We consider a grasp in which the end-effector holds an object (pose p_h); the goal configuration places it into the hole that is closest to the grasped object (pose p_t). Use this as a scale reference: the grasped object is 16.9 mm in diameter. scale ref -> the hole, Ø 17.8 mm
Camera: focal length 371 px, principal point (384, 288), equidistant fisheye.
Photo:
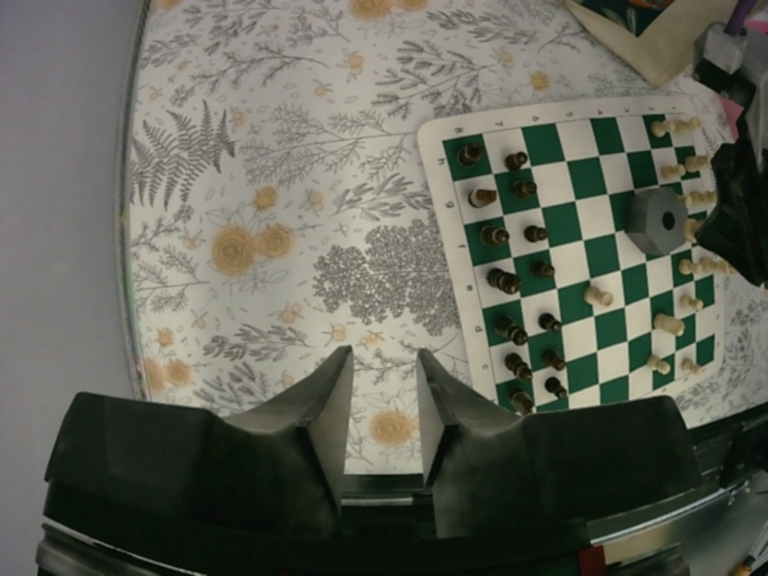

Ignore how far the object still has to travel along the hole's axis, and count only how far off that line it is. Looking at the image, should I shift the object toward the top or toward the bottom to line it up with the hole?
Shift it toward the top of the image.

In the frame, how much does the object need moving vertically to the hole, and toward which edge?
7.1 mm, toward the top edge

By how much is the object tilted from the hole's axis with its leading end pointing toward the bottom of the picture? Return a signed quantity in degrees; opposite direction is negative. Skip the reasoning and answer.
-0.8

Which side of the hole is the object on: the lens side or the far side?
the lens side
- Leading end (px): (688, 229)
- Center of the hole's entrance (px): (668, 220)
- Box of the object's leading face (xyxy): [682, 219, 694, 238]
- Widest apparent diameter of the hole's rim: 19 px
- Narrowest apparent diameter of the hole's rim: 13 px
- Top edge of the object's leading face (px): (688, 219)
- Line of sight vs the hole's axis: 43.7 degrees
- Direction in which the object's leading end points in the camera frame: [0.01, -0.16, 0.99]
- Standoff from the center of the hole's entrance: 2.97 cm
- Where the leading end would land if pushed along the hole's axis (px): (667, 228)
